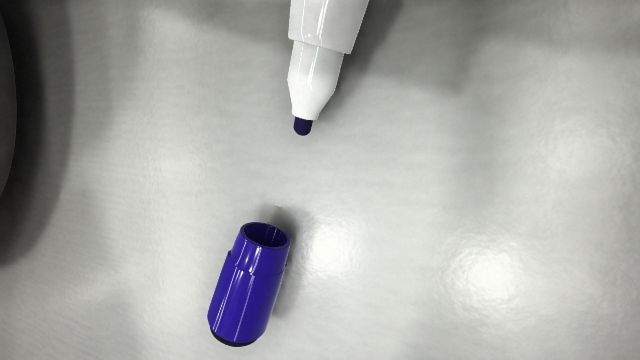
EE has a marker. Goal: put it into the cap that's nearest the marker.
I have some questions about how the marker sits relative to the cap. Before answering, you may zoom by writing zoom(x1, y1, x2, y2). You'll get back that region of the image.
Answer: zoom(120, 0, 450, 330)
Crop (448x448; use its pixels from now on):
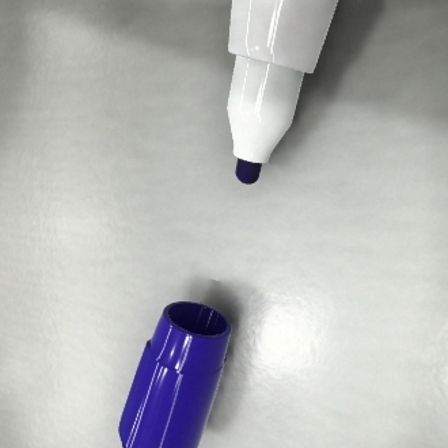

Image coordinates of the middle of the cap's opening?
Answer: [198, 318]

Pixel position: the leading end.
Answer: [245, 182]

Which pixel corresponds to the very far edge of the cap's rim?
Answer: [202, 305]

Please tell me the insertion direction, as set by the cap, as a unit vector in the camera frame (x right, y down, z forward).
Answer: [-0.33, 0.91, 0.25]

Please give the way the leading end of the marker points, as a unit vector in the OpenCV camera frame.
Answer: [-0.23, 0.89, 0.41]

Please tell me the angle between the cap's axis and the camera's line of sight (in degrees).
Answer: 63

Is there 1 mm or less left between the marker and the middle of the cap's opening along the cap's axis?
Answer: no

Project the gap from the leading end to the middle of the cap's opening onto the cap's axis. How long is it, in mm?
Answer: 29.5 mm

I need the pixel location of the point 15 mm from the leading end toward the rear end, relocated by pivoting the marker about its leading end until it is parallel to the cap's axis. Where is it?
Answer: [271, 105]

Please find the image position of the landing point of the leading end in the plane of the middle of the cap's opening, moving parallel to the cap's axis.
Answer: [201, 315]

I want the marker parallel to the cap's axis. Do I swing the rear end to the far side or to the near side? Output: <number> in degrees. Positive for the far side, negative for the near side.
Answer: 9

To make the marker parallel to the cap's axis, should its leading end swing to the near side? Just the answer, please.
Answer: yes

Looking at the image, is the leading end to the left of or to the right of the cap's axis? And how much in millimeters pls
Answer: 0.5 mm right

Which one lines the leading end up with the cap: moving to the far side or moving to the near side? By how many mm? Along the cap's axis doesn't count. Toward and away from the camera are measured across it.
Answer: 1.6 mm to the near side

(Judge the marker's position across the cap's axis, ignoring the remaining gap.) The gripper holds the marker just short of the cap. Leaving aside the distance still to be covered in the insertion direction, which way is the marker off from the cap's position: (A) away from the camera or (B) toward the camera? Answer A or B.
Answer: A

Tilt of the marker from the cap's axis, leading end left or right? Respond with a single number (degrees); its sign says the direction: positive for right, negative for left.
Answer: 6

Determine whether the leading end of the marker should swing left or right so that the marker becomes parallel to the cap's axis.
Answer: left

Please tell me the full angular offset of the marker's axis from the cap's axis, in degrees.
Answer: 11
